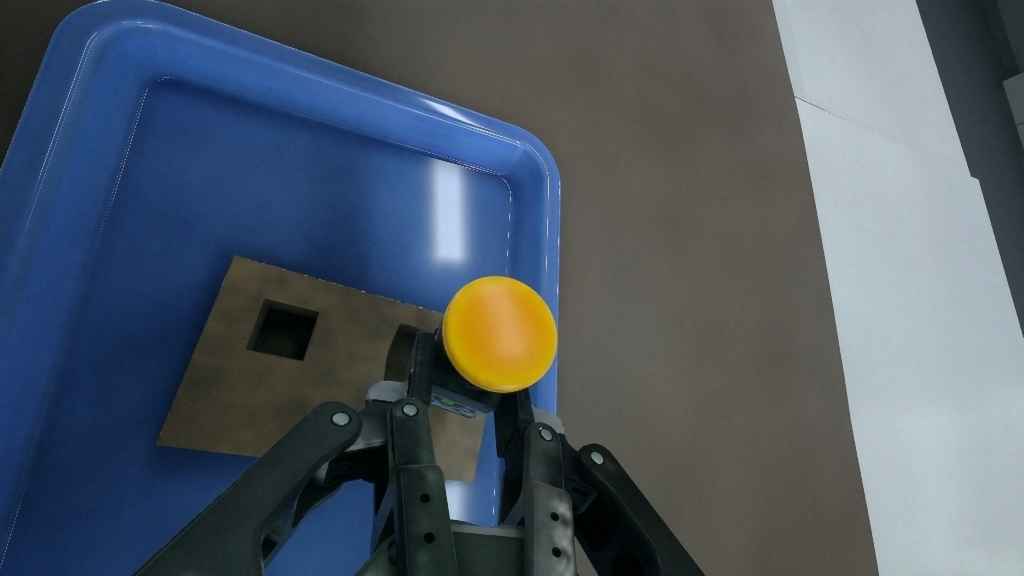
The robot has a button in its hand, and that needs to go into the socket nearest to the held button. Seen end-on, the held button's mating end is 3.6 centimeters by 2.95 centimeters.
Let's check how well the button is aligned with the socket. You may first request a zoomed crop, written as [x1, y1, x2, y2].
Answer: [370, 280, 610, 520]
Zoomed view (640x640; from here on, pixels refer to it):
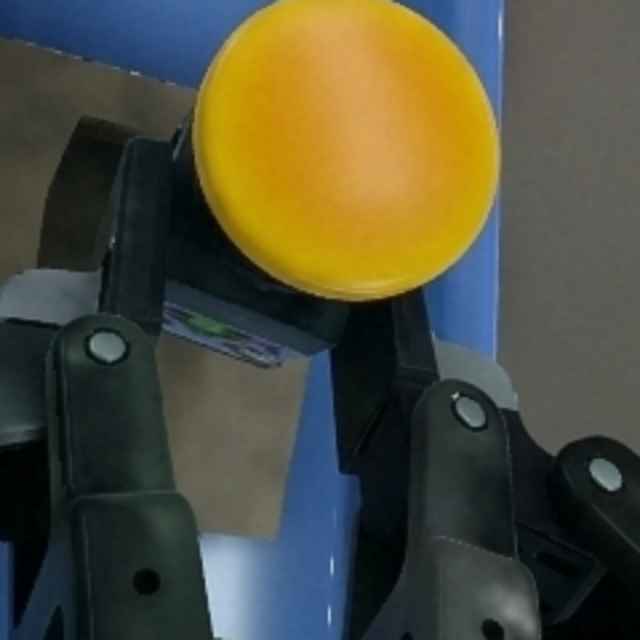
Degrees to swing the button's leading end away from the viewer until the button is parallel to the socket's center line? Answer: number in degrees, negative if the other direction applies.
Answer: -4
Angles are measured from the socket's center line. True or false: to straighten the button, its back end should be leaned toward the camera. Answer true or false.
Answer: false
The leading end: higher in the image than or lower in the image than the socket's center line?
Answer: Lower
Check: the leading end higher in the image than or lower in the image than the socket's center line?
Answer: Lower
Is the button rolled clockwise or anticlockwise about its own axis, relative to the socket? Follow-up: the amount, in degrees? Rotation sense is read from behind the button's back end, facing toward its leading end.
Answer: Clockwise, 10°
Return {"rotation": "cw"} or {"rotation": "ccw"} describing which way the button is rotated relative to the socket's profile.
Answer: {"rotation": "cw"}
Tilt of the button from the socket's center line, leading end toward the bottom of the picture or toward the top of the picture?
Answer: Down
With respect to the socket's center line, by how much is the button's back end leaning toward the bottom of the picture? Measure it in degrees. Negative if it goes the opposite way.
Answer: -12
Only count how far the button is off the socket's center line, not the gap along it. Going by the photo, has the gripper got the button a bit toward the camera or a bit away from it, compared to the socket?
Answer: A bit away from the camera, 4 mm.
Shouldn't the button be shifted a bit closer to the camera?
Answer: Yes
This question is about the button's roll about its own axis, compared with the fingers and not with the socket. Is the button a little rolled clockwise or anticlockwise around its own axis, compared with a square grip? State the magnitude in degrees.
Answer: Clockwise, 10°
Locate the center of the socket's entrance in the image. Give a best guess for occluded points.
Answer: x=148, y=219
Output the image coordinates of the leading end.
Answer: x=213, y=263
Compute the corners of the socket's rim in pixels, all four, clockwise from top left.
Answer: x=69, y=110, x=260, y=160, x=224, y=325, x=22, y=286
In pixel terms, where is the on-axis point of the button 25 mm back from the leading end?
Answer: x=248, y=231
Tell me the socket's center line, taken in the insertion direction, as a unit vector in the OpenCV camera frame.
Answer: [-0.44, 0.20, 0.88]
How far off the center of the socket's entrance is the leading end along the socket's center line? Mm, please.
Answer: Can't tell exactly from nearly end-on: about 6 to 30 mm. A look from the side would help.
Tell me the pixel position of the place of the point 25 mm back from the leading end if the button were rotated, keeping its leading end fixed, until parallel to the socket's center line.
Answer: x=263, y=262
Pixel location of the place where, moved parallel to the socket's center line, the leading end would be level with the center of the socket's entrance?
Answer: x=172, y=264
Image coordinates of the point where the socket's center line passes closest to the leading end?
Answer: x=187, y=213
